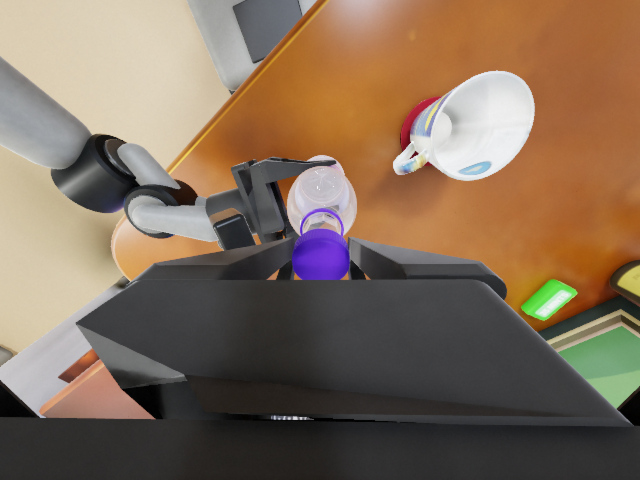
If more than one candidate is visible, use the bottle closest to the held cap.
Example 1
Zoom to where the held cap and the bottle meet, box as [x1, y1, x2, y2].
[260, 190, 370, 300]
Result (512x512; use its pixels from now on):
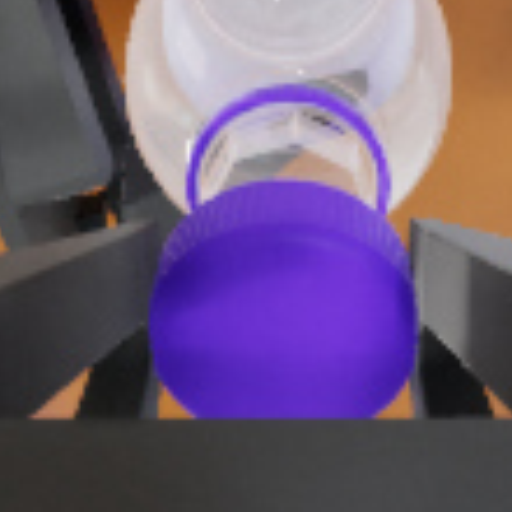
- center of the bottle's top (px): x=288, y=219
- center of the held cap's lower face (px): x=284, y=287
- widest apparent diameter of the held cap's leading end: 255 px
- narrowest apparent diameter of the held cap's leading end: 204 px
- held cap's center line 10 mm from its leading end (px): x=283, y=342
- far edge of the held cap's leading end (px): x=283, y=382
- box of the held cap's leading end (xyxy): [157, 178, 411, 382]
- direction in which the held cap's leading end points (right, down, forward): [0.01, -0.55, 0.83]
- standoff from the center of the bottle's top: 20 mm
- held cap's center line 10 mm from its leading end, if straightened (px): x=283, y=331
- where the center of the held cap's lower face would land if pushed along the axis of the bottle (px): x=285, y=215
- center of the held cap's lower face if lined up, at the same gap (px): x=287, y=291
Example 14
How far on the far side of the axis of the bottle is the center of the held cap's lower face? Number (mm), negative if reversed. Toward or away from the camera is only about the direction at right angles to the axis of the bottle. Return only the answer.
-1
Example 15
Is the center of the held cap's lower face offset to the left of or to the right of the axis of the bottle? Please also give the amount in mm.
0 mm
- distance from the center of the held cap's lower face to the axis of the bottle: 1 mm
